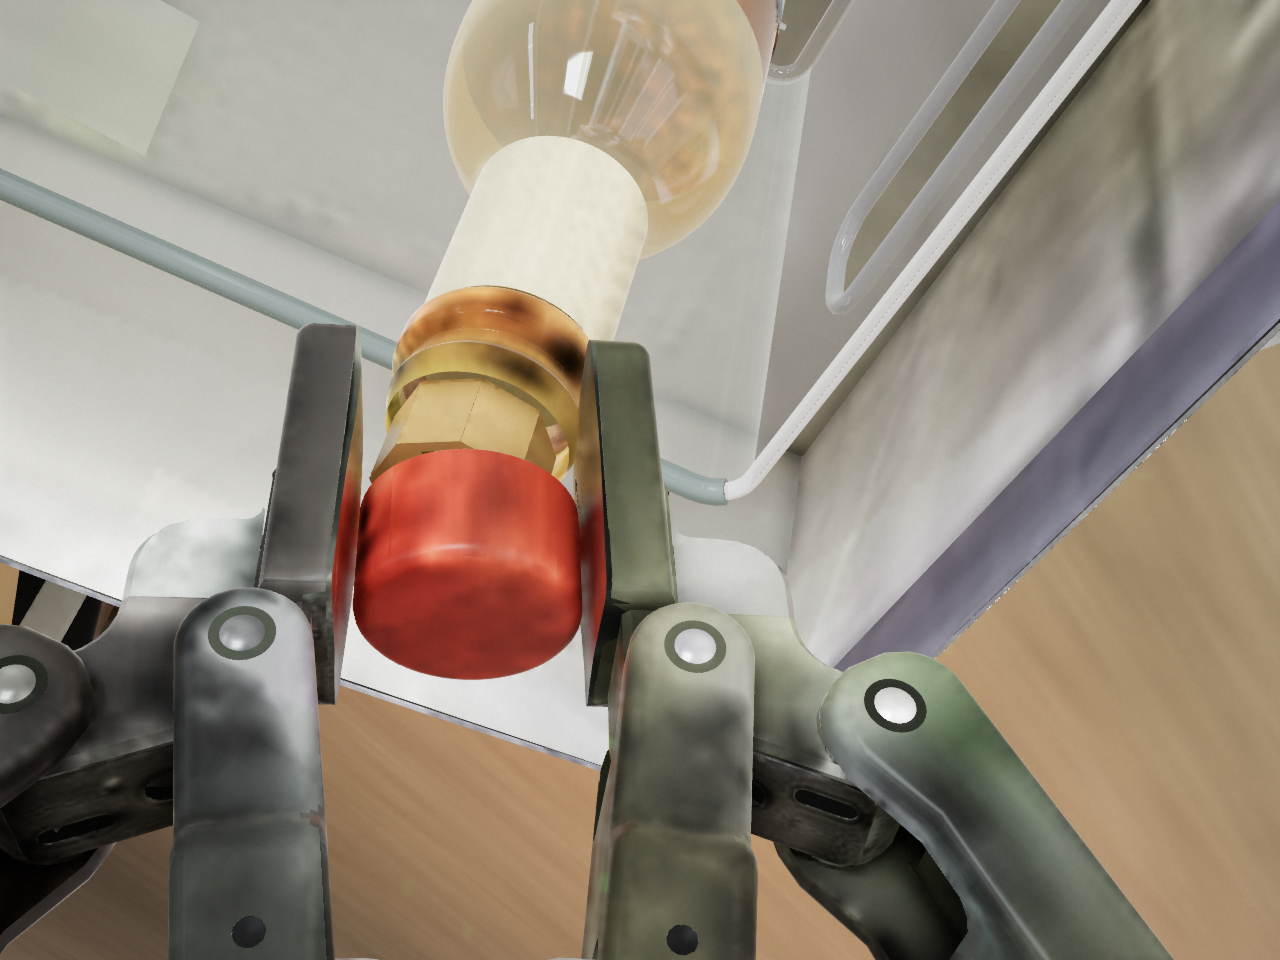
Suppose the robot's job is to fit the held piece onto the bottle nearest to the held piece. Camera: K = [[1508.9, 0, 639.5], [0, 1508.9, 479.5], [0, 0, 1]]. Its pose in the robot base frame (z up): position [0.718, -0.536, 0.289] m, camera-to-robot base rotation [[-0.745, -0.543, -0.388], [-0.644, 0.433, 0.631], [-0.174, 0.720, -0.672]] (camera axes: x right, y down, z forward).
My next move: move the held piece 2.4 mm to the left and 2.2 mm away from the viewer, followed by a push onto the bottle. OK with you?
No. Tilt the held piece's rear end 12.9° to the left, pivoting on its leading end. Then make that move, and slide it straight on.
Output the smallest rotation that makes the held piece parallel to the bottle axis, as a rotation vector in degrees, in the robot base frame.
[-5, 12, 0]
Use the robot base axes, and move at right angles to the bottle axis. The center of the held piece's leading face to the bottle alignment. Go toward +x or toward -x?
+x
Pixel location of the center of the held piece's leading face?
(470, 519)
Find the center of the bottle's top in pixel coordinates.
(454, 499)
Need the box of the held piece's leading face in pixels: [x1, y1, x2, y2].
[359, 448, 578, 583]
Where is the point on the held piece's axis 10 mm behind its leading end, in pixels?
(467, 593)
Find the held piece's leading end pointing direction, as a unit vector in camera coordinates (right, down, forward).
[-0.04, -0.77, 0.63]
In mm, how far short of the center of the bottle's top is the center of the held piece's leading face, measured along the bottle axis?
3.8 mm
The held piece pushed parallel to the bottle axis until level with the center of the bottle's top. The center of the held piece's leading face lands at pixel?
(478, 495)
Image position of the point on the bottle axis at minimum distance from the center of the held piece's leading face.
(445, 524)
